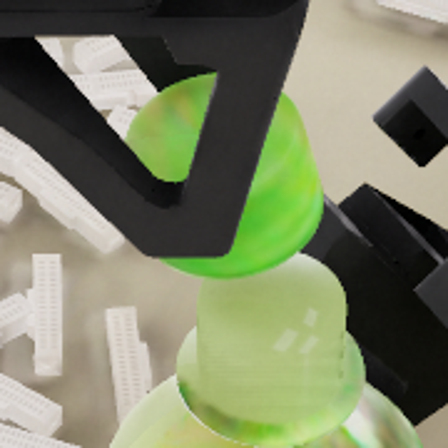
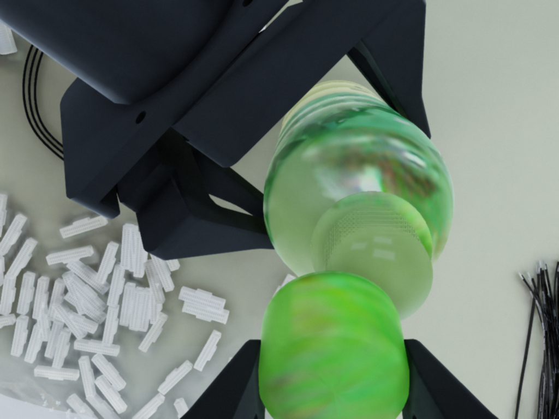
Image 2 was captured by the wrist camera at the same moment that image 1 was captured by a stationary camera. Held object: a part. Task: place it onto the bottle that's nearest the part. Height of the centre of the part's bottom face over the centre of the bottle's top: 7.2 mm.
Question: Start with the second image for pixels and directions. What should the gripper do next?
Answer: Swing the part's back end 11° toward the camera, pivoting on its leading end. Shift the part 12 mm right and 7 mm toward the camera. Then guide it straight on.
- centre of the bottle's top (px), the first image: (271, 302)
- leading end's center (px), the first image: (233, 215)
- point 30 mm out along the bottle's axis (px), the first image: (277, 175)
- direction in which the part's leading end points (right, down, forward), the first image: [0.16, 0.69, 0.70]
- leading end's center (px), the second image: (330, 326)
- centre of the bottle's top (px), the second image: (379, 277)
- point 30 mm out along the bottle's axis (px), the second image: (398, 345)
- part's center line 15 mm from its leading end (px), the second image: (332, 376)
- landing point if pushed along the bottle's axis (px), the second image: (329, 311)
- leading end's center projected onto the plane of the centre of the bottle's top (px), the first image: (232, 245)
